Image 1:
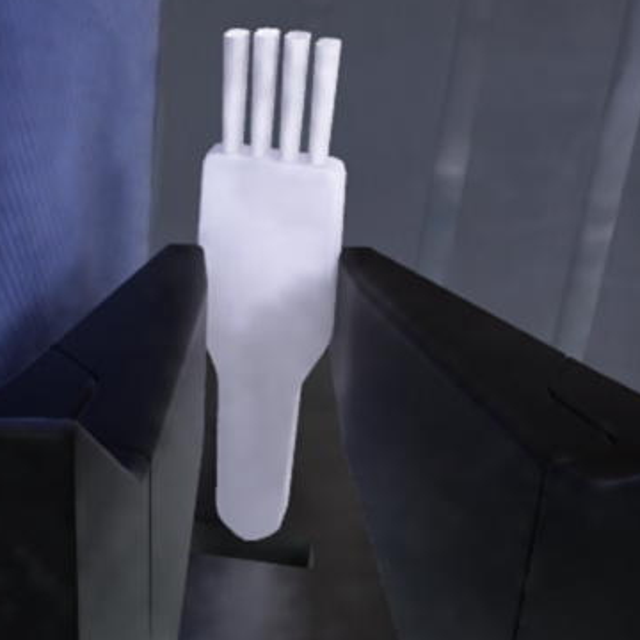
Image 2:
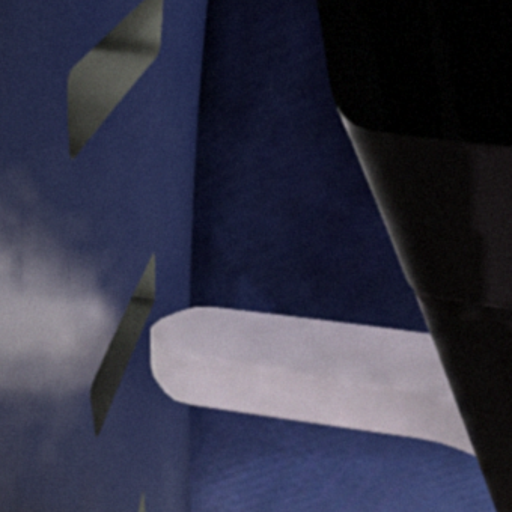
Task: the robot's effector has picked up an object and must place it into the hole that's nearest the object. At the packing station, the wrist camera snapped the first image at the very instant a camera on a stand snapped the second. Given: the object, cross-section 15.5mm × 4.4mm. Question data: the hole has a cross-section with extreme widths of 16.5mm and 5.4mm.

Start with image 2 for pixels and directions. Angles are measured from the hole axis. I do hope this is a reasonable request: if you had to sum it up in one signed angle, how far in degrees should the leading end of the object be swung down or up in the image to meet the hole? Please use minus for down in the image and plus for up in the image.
+2.1°
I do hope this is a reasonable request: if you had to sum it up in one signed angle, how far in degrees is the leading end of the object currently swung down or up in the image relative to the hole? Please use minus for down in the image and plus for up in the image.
-2.1°
